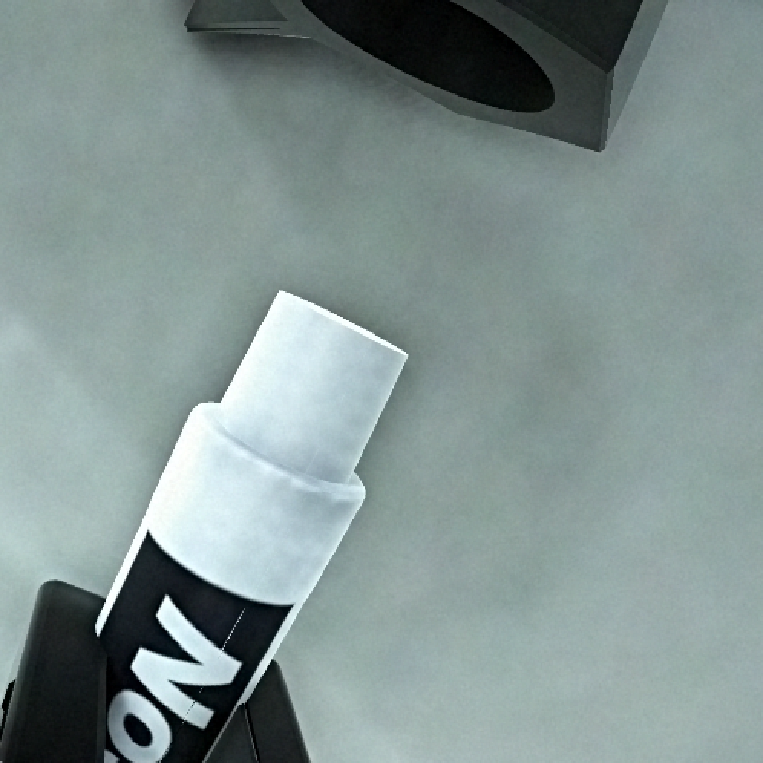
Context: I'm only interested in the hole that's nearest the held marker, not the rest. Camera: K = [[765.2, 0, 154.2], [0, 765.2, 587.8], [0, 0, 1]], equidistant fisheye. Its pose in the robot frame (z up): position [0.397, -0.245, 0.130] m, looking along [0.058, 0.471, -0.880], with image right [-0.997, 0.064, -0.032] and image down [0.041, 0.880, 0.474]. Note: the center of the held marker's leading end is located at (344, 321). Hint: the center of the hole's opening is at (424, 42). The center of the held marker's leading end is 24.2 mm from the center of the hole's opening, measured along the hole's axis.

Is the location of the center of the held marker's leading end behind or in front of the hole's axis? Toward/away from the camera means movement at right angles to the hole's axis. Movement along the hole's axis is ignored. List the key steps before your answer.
Leading end at (344, 321), hole at (424, 42)
Gap along the axis ≈ 24.2 mm
Pushed straight in, it lands at (463, 74)
Its miss has a component of 12.1 px away from the viewer
Scale that way ≈ 3.6 px/mm
Offset = 12.1 / 3.6 = 3.4 mm
Answer: behind

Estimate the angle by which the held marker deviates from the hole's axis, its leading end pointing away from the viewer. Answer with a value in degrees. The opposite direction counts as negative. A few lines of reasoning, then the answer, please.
If it were straight, the held marker would be seen about 92° from end-on
It's seen about 92° from end-on
Its rear end leans 92 - 92 = 0°
Answer: 0

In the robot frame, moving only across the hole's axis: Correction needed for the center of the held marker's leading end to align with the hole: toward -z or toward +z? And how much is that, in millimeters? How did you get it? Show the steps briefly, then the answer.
Move to the right ≈ -3.9 mm, along [-0.88, 0.43, 0.22]
Move away from the viewer ≈ -3.4 mm, along [-0.19, 0.10, -0.98]
z: -3.9 × 0.22 + -3.4 × -0.98 = 2.5 mm
Answer: 2.5 mm +z

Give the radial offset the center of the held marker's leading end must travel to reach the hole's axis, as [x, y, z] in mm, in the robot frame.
[4.0, -2.0, 2.4]

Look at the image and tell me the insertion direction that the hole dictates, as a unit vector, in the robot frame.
[-0.44, -0.90, 0.00]

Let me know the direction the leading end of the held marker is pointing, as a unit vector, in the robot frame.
[-0.44, -0.90, 0.00]
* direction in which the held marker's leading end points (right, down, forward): [0.39, -0.81, -0.45]
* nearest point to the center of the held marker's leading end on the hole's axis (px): (300, 302)
